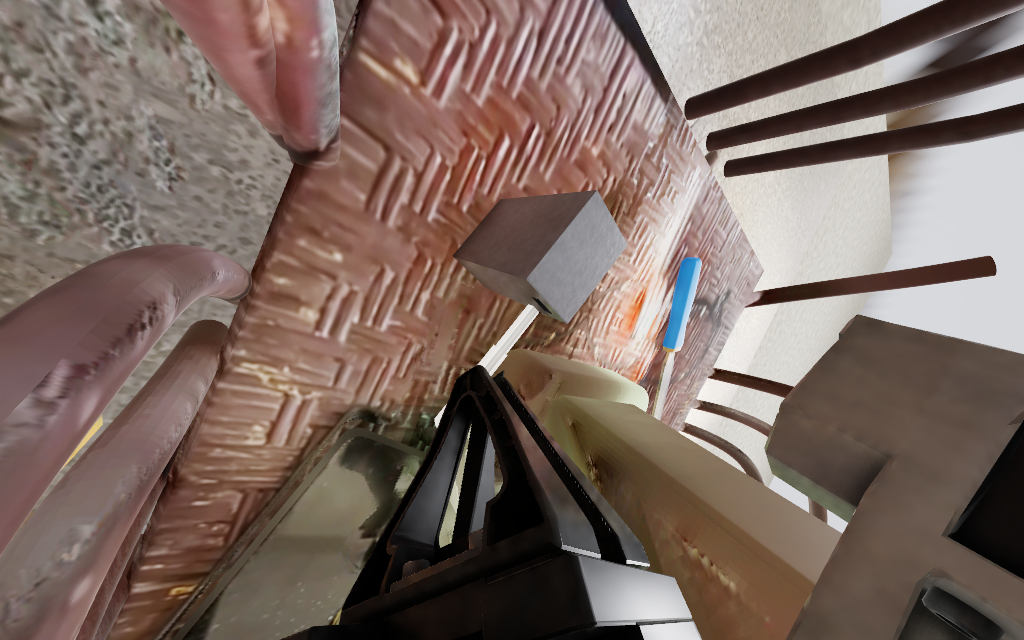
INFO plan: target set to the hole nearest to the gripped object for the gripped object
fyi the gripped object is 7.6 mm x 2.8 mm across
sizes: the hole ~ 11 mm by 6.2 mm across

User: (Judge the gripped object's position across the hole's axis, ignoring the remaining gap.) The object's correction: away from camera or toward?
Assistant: Toward the camera.

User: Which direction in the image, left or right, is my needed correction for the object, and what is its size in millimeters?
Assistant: Right, 2.0 mm

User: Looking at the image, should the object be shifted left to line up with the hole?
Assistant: No
